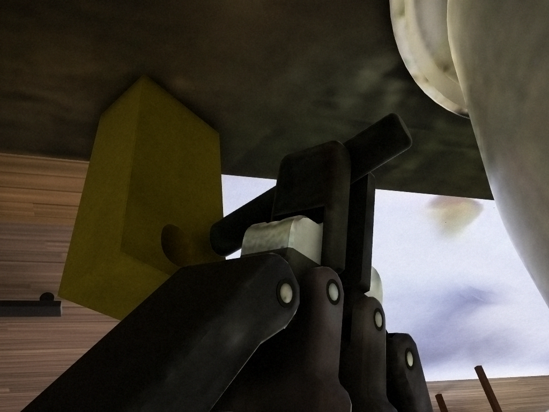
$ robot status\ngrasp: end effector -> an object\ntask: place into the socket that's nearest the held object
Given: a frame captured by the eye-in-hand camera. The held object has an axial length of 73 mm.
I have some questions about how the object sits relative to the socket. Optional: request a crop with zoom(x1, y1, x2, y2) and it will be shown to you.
zoom(120, 130, 310, 320)
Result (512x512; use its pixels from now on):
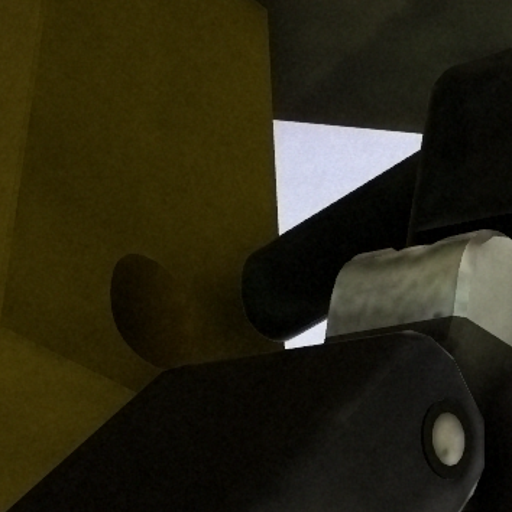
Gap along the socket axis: 4.7 mm
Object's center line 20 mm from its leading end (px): [379, 230]
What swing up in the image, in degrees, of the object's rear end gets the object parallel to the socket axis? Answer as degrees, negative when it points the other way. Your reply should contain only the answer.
2
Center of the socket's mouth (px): [153, 310]
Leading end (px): [261, 301]
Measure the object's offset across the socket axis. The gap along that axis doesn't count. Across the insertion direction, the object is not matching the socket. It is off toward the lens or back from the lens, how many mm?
Back from the lens, 13.2 mm.
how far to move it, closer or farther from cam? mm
closer, 13.2 mm
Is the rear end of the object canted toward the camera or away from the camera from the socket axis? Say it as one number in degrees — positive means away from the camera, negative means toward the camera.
-2
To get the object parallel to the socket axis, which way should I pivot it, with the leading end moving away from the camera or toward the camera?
Toward
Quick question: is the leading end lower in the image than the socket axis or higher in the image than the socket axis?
Lower
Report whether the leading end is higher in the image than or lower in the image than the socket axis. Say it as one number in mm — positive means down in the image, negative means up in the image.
6.5
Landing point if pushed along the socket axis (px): [234, 319]
